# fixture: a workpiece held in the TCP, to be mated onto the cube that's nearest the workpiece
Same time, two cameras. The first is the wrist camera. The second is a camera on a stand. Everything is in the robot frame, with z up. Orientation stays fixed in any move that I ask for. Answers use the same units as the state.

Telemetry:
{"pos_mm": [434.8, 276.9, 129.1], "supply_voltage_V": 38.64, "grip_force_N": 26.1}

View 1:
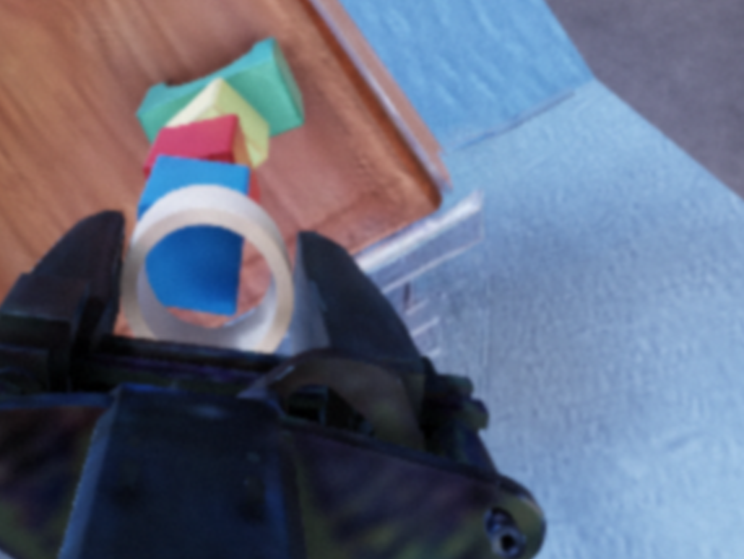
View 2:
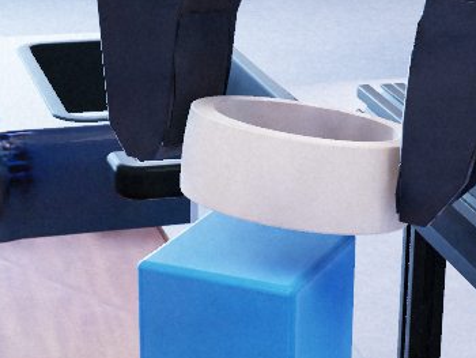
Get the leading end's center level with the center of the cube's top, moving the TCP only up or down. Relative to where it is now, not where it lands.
[0.0, 0.0, -6.7]
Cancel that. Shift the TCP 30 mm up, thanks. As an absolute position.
[434.8, 276.9, 159.1]
